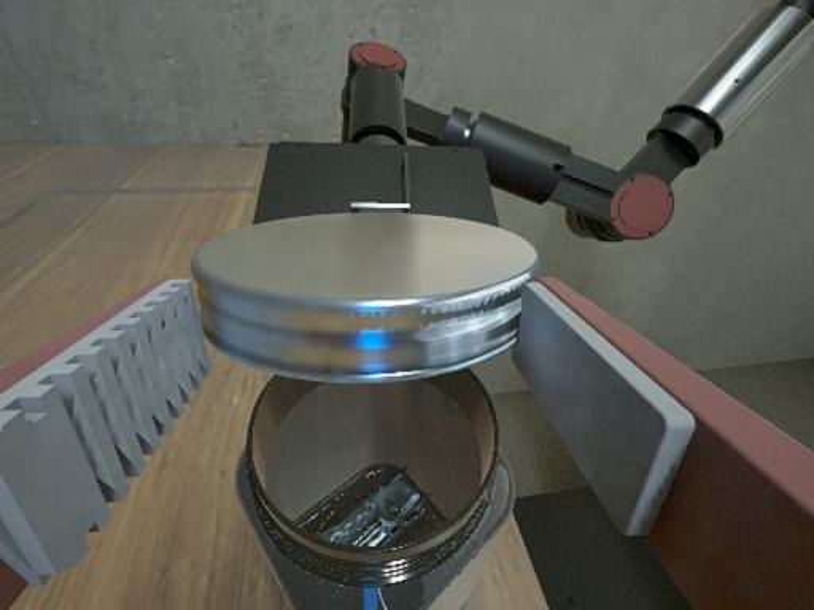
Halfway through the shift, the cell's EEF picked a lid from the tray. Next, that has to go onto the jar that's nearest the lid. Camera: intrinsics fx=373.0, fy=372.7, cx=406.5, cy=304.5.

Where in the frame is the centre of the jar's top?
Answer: [376, 413]
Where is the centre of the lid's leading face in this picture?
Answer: [375, 296]
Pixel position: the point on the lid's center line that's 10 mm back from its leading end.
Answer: [374, 261]
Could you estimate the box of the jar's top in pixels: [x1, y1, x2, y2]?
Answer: [245, 330, 499, 552]
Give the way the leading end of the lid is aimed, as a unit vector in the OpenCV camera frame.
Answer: [-0.01, 0.92, 0.40]
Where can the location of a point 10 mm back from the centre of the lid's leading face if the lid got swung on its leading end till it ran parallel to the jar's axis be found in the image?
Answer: [375, 265]
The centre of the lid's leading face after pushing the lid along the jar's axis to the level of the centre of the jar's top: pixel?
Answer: [374, 385]
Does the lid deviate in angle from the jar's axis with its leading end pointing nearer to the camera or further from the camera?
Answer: Nearer
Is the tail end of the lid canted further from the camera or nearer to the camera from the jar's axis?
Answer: Further
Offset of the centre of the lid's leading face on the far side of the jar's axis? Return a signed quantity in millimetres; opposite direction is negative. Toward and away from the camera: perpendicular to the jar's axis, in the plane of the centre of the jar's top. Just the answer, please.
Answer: +11.1
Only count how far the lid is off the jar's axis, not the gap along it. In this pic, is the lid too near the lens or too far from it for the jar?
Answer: Too far
